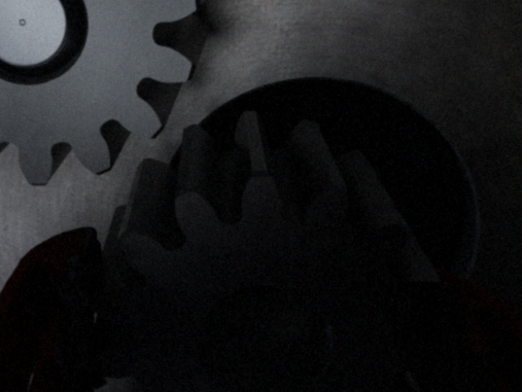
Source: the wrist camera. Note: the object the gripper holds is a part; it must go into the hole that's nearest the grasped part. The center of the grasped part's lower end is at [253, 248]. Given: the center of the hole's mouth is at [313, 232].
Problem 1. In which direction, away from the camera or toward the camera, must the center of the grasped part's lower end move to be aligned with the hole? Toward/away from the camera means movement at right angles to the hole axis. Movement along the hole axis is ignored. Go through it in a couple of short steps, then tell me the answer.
Leading end at [253, 248], hole at [313, 232]
Gap along the axis ≈ 11.0 mm
Pushed straight in, it lands at [254, 217]
Its miss has a component of 16.6 px toward the camera
Scale that way ≈ 5.73 px/mm
Offset = 16.6 / 5.73 = 2.9 mm
Answer: away
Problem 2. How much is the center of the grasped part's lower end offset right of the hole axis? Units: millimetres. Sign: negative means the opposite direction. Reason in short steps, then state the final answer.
Leading end at [253, 248], hole at [313, 232]
Gap along the axis ≈ 11.0 mm
Pushed straight in, it lands at [254, 217]
Its miss has a component of 57.7 px left
Scale that way ≈ 6.27 px/mm
Offset = 57.7 / 6.27 = 9.2 mm
Answer: -9.2
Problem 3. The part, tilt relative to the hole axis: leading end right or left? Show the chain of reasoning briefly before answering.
Leading end at [253, 248]
20 mm back along its center line: [262, 320]
If it were straight, that would be at [251, 322]
The difference has a component of 10.7 px right
At about 8.19 px/mm, that's 10.7 / 8.19 = 1.3 mm
Its back end leans asin(1.3 / 20) = 4° that way, so its leading end points left
Answer: left
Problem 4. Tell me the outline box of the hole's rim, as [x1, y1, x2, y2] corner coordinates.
[158, 82, 476, 367]
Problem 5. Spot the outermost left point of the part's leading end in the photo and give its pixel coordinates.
[111, 256]
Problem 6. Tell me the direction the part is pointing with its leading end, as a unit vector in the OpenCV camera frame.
[0.05, -0.25, 0.97]
